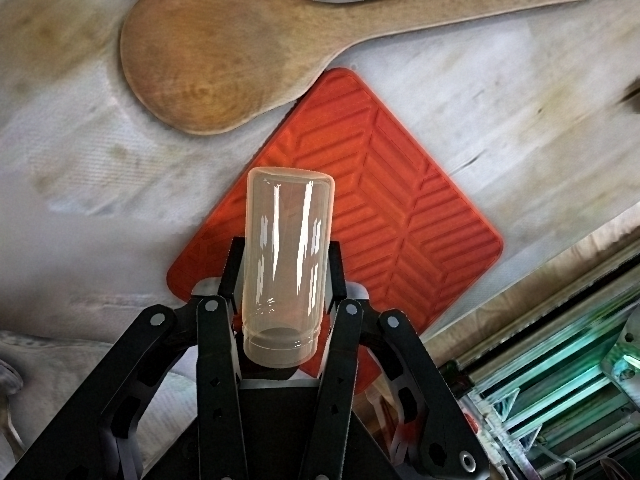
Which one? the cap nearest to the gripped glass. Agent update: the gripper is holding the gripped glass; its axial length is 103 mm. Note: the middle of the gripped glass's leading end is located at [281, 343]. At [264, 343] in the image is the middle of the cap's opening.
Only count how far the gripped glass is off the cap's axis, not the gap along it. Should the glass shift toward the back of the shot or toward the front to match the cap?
Toward the back
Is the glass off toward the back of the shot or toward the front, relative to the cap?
Toward the front
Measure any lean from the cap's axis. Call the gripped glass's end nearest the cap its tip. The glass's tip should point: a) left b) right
b
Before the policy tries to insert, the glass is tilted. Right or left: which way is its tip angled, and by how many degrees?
Left, 7 degrees
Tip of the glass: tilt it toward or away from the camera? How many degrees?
Away, 6°
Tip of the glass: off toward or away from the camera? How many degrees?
Toward, 6°
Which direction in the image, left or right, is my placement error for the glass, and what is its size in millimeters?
Right, 10 mm
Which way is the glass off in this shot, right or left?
It's off to the right.
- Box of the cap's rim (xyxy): [226, 322, 299, 372]
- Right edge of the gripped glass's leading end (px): [316, 341]
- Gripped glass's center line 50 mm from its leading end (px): [286, 265]
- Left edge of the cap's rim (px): [226, 350]
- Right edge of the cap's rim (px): [299, 337]
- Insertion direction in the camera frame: [0.01, 0.96, 0.29]
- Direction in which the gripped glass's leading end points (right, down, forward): [-0.09, 0.98, 0.15]
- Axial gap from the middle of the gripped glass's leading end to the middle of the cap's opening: 7 mm
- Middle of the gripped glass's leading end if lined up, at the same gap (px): [263, 334]
